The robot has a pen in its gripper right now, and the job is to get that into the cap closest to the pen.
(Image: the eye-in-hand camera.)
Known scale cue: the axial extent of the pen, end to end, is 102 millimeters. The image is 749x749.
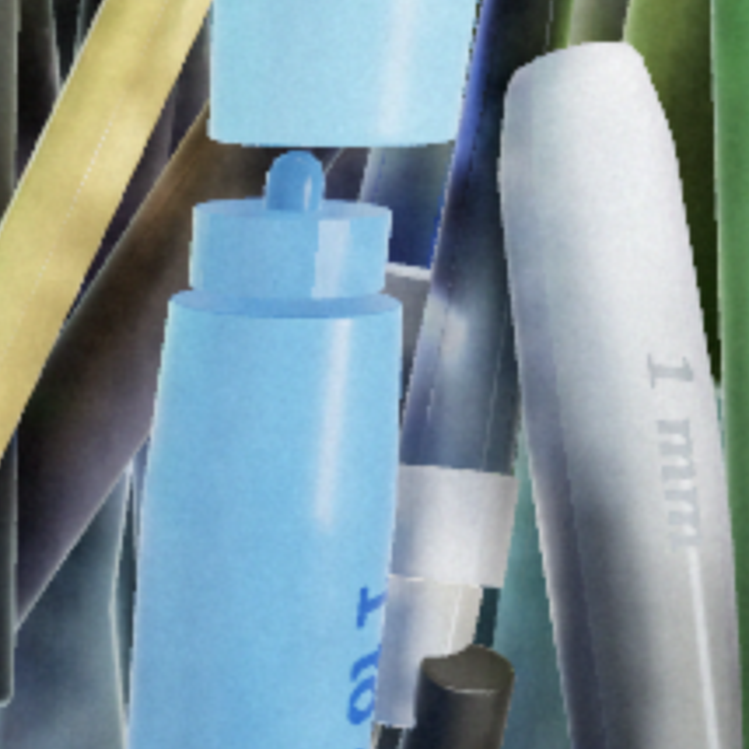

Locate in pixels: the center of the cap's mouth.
[330, 138]

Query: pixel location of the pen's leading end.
[297, 150]

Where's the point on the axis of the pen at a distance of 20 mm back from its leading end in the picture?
[272, 449]

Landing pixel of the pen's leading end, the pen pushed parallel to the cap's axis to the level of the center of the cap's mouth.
[298, 138]
